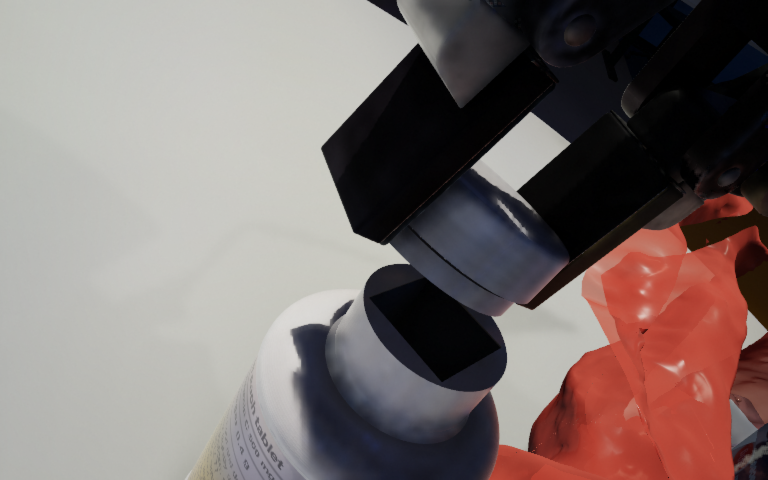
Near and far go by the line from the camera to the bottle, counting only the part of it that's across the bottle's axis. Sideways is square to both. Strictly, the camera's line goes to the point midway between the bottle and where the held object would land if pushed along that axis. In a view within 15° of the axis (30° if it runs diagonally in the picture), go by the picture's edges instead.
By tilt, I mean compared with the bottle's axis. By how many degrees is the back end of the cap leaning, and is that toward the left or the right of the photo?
6.5°, toward the right.
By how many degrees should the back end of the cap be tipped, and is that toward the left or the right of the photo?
6.5°, toward the left.
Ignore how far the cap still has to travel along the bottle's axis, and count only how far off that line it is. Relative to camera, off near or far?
Far
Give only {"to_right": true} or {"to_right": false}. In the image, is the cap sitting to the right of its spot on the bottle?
{"to_right": false}
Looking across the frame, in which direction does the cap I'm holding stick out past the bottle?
To the left.
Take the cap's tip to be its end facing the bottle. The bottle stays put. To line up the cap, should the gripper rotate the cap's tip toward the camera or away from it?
Rotate the tip 16.3° away from the camera.
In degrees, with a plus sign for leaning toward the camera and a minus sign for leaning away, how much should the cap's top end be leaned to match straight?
+16.3°
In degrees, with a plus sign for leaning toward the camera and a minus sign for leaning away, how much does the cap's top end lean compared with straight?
-16.3°
